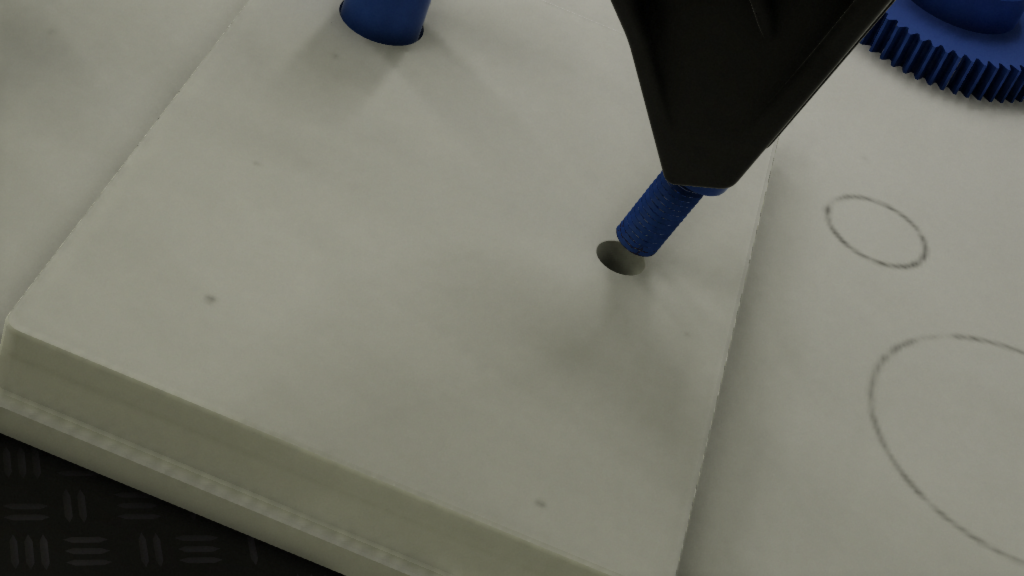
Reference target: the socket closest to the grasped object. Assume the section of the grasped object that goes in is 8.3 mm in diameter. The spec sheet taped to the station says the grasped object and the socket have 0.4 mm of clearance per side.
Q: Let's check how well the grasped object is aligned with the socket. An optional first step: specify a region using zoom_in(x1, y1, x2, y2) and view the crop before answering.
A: zoom_in(540, 140, 710, 310)
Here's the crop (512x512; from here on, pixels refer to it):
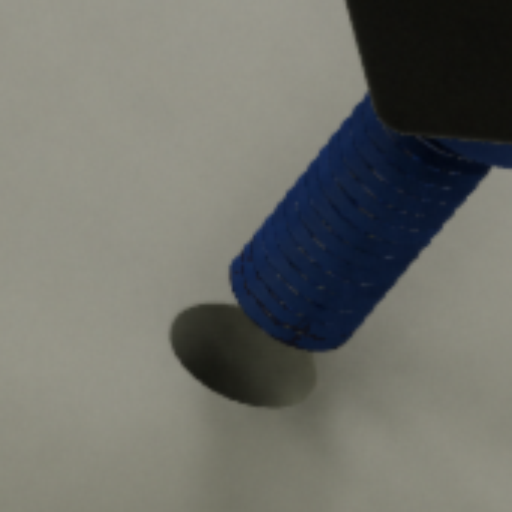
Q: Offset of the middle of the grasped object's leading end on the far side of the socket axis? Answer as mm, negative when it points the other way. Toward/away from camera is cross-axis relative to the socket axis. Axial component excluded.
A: 1.4
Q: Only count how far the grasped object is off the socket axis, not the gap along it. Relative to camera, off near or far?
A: Far
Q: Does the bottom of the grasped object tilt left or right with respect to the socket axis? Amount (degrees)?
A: left, 11 degrees
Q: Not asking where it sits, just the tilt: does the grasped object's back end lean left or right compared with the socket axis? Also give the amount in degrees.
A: right, 11 degrees
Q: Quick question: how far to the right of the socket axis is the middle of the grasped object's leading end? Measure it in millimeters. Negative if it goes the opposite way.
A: 1.1
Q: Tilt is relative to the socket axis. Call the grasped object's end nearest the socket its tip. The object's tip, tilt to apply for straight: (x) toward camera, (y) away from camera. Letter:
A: x
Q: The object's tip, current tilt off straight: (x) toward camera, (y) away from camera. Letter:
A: y
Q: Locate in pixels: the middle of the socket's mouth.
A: [244, 353]
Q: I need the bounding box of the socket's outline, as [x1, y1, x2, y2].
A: [172, 303, 316, 404]
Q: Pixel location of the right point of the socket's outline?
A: [314, 386]
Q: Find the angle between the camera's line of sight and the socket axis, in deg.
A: 55 degrees
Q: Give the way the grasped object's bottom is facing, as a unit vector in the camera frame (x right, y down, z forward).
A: [-0.46, 0.59, 0.66]
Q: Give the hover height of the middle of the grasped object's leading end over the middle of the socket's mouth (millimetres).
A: 3.9 mm
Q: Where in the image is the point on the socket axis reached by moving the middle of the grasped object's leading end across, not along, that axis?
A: [267, 304]
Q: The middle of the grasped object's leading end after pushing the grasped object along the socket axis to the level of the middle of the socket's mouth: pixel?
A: [267, 349]
